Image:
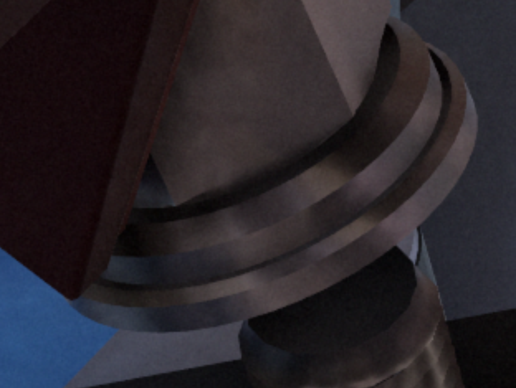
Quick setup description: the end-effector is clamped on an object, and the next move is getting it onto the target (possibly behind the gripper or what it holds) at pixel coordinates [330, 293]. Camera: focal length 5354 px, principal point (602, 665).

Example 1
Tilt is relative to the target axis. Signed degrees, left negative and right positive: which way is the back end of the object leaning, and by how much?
-6.9°
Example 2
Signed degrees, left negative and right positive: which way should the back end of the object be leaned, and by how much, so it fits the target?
+6.9°
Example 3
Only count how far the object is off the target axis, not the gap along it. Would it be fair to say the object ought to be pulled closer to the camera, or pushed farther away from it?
pulled
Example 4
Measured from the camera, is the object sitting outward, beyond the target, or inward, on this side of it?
Outward
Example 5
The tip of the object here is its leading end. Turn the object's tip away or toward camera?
away
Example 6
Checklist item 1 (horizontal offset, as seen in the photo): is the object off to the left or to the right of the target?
Left
